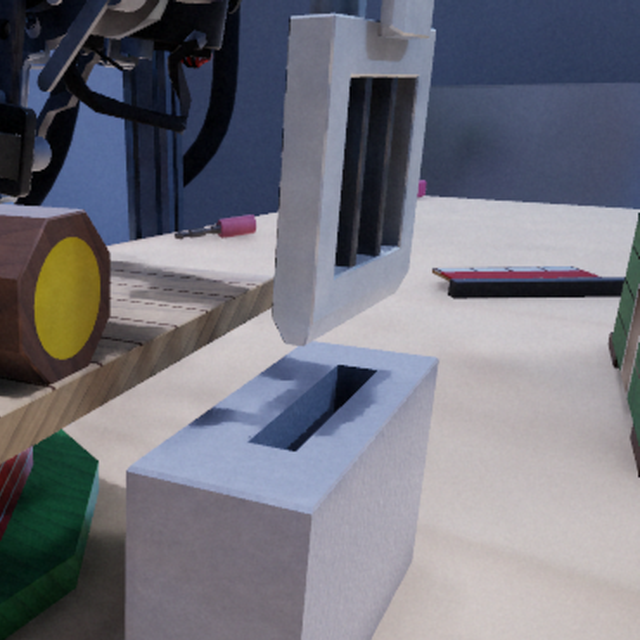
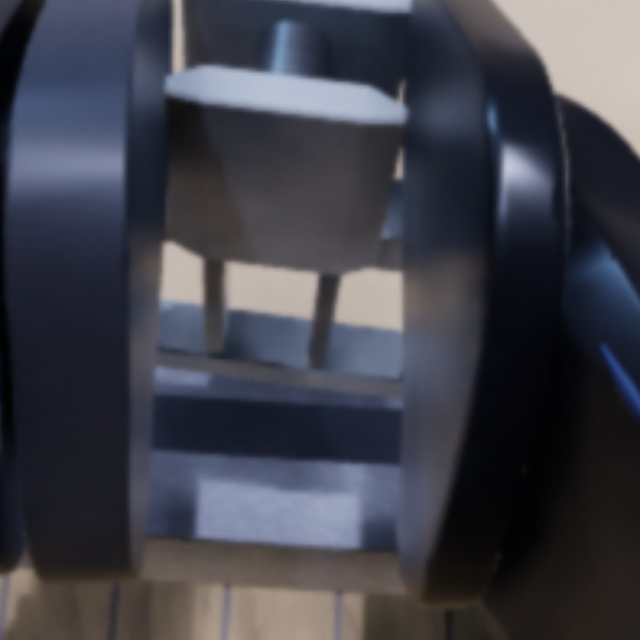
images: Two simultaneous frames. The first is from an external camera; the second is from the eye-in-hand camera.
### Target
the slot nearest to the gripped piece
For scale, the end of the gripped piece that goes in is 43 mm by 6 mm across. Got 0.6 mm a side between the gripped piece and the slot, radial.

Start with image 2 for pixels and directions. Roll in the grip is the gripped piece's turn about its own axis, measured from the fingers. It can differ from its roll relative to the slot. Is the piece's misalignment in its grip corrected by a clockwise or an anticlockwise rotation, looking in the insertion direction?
Anticlockwise

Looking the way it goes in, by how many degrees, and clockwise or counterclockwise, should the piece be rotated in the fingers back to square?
It should be rotated 5.0° counterclockwise back to square.

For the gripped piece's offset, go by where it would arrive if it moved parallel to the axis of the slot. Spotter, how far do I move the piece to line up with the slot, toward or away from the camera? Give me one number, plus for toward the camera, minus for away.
+2.2 mm

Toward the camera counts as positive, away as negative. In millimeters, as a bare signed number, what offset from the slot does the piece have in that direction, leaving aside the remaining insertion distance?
-2.2

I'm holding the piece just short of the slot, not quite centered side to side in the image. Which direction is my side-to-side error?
Leftward.

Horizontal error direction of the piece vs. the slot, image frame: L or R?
L

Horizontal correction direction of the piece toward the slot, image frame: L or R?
R

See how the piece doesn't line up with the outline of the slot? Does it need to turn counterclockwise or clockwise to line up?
counterclockwise

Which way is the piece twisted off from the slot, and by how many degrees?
Clockwise, 4.0°
